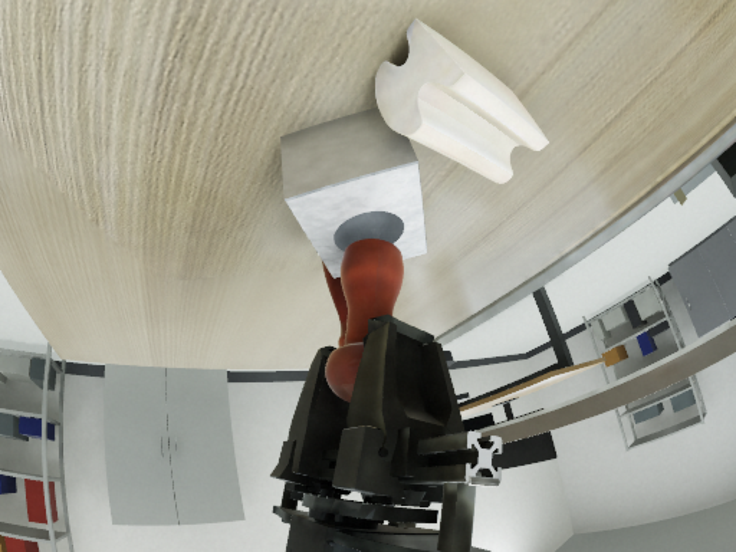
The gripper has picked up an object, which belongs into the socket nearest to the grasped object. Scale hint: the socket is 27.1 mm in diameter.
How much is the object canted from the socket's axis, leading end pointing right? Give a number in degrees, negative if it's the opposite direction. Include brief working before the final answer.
Leading end at (372, 256)
20 mm back along its center line: (370, 300)
If it were straight, that would be at (383, 301)
The difference has a component of 12.3 px left
At about 2.74 px/mm, that's 12.3 / 2.74 = 4.5 mm
Its rear end leans asin(4.5 / 20) = 13° that way, so its leading end points right
So: 13

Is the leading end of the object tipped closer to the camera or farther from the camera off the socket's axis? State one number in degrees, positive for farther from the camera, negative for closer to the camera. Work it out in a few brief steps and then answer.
Leading end at (372, 256)
20 mm back along its center line: (370, 300)
If it were straight, that would be at (383, 301)
The difference has a component of 2.4 px closer to the camera
At about 1.09 px/mm, that's 2.4 / 1.09 = 2.2 mm
Its rear end leans asin(2.2 / 20) = 6° that way, so its leading end points farther from the camera
So: 6

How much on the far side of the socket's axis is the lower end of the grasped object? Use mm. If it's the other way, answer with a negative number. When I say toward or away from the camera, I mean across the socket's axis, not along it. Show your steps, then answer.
Leading end at (372, 256), socket at (369, 234)
Gap along the axis ≈ 4.2 mm
Pushed straight in, it lands at (370, 247)
Its miss has a component of 12.9 px farther from the camera
Scale that way ≈ 1.41 px/mm
Offset = 12.9 / 1.41 = 9.1 mm
So: 9.1

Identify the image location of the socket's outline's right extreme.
(404, 225)

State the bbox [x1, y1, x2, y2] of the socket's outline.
[333, 211, 404, 254]

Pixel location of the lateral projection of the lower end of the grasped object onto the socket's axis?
(371, 243)
